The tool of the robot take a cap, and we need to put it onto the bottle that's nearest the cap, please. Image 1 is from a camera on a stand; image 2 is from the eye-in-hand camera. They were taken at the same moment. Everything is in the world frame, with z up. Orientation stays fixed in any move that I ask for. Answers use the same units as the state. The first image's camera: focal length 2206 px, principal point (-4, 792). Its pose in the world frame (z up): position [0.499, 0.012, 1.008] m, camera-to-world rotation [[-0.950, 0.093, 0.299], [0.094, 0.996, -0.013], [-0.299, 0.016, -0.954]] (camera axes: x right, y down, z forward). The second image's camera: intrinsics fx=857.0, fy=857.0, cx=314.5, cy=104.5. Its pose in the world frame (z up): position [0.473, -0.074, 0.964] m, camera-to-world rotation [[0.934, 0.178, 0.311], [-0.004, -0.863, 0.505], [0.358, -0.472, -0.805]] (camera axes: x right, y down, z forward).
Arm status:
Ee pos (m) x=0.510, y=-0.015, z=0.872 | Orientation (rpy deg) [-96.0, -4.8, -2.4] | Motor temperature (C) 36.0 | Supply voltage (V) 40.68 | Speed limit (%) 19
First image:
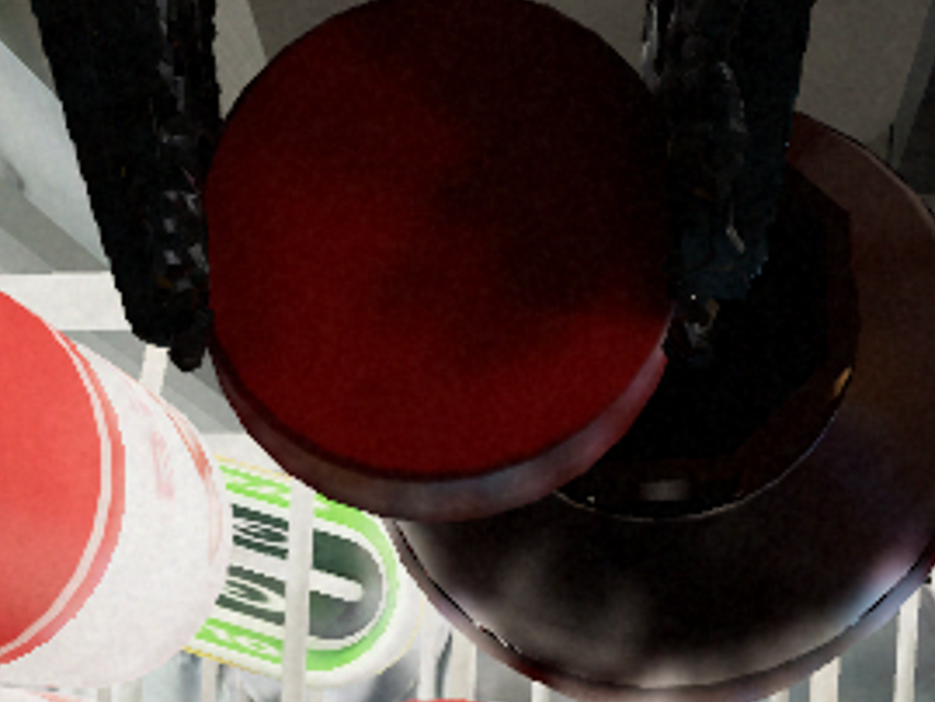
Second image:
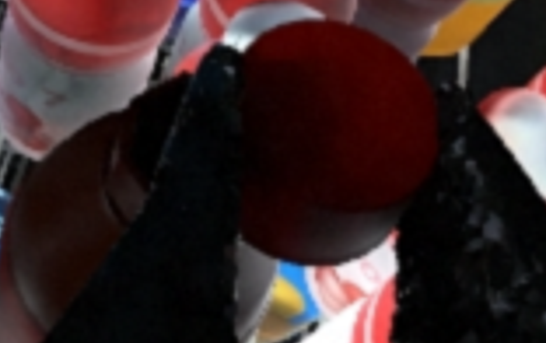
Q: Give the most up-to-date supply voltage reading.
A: 40.68 V

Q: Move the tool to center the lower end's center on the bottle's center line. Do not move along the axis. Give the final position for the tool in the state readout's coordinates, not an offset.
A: x=0.496, y=-0.012, z=0.872
